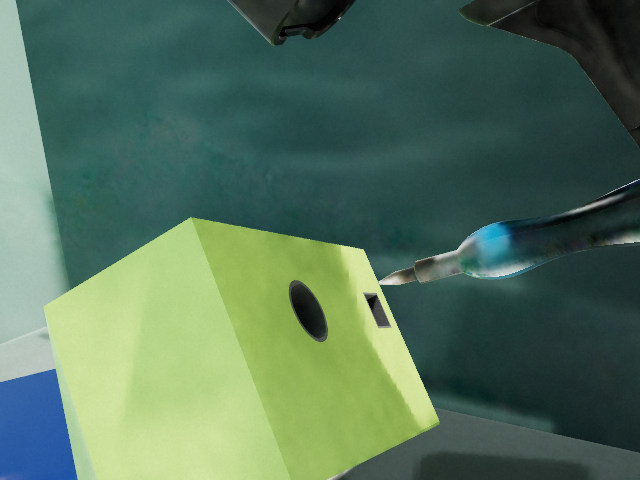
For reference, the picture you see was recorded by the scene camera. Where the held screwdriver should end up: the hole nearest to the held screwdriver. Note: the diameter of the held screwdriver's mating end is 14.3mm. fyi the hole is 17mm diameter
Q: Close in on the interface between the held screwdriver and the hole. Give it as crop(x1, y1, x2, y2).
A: crop(170, 80, 550, 460)
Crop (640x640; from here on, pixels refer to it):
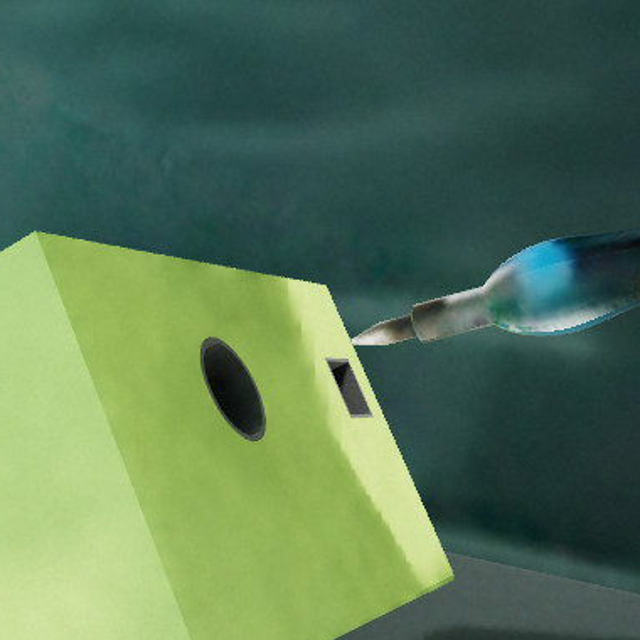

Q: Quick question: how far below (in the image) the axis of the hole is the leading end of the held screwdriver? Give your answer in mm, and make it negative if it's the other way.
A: +2.0

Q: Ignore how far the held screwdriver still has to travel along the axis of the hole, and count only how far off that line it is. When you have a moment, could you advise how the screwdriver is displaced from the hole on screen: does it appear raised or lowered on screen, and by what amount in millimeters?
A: Lowered, 2.0 mm

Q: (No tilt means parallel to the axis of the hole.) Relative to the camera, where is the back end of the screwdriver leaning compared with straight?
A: Toward the camera

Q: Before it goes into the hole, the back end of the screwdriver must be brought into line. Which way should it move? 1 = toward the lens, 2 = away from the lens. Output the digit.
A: 2

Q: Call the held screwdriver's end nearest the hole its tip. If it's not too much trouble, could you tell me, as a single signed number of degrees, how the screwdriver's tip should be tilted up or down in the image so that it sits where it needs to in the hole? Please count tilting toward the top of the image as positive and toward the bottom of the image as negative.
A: -12°
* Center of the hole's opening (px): (233, 388)
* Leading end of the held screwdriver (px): (352, 341)
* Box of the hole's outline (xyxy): [203, 342, 262, 435]
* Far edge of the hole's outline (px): (251, 379)
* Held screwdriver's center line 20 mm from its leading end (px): (470, 310)
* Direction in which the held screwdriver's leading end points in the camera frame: [-0.89, 0.26, 0.38]
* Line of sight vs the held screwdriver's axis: 71°
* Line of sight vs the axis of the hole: 66°
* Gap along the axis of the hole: 22.3 mm
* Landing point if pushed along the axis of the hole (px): (239, 399)
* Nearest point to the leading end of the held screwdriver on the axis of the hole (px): (346, 330)
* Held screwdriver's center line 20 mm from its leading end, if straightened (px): (461, 286)
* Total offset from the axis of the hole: 2.0 mm
